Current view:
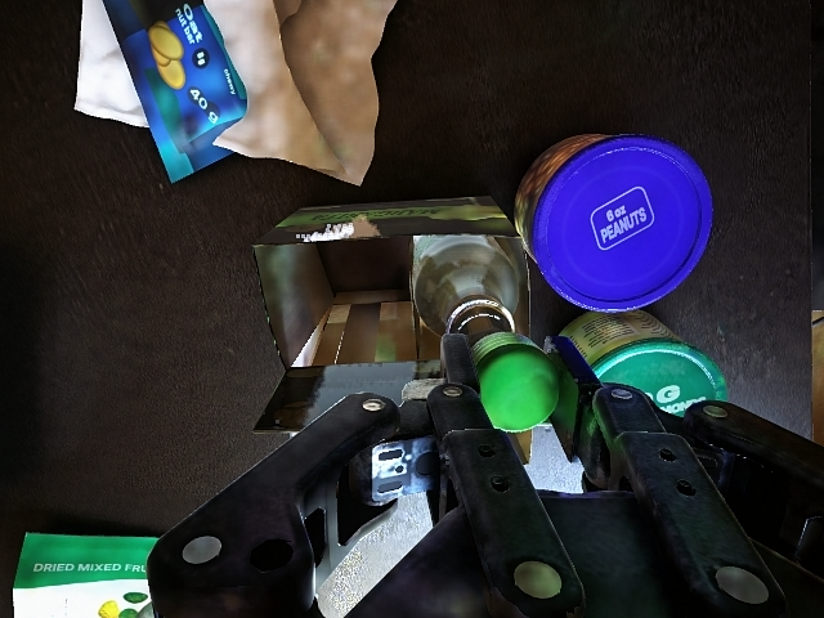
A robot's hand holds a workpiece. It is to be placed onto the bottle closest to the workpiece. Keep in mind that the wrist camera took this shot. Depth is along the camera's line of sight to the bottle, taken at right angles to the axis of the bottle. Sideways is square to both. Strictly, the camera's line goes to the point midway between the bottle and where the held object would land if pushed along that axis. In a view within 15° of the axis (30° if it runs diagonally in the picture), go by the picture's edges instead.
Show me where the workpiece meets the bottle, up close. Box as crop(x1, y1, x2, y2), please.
crop(420, 310, 560, 450)
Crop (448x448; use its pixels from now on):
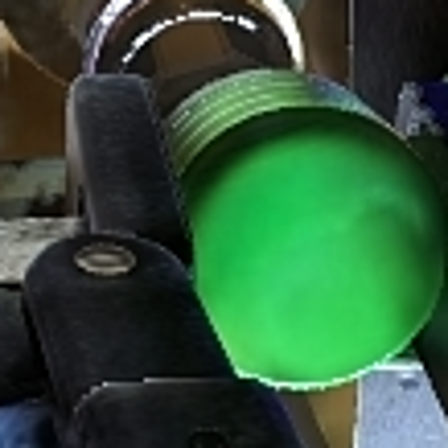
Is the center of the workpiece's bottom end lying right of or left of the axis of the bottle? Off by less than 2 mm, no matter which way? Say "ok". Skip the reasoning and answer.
right
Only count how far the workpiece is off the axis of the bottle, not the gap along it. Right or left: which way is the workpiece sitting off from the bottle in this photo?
right
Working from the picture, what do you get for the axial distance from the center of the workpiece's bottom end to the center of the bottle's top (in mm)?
16 mm
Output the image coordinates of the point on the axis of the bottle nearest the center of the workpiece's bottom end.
[242, 210]
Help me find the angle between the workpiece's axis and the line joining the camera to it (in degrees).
17°
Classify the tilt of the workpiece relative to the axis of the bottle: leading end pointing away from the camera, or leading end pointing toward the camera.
away
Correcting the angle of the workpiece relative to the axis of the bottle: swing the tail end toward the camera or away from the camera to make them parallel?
away
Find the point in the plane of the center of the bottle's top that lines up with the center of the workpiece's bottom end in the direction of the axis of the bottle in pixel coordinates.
[242, 129]
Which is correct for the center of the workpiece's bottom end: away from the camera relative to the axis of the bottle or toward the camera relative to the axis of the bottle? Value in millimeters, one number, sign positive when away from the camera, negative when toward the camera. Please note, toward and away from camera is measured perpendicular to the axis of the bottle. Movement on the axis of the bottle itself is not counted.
0
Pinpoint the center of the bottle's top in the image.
[217, 139]
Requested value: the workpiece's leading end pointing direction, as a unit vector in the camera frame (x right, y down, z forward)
[-0.01, -0.13, 0.99]
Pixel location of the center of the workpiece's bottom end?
[269, 199]
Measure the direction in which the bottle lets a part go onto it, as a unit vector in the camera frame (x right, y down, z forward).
[-0.02, -0.34, 0.94]
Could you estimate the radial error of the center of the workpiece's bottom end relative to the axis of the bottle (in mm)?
3 mm
